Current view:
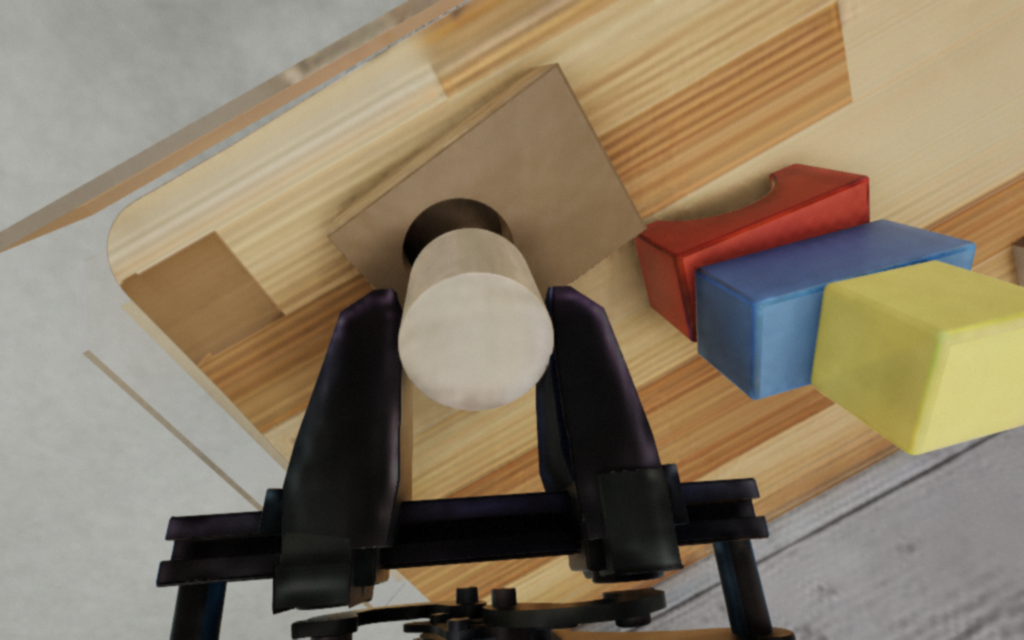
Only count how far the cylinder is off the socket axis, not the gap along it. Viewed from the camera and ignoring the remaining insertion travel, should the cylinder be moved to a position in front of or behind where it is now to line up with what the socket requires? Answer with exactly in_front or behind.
in_front
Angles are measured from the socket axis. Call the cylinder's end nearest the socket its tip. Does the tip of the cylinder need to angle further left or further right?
Further left
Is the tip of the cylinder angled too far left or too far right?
Too far right
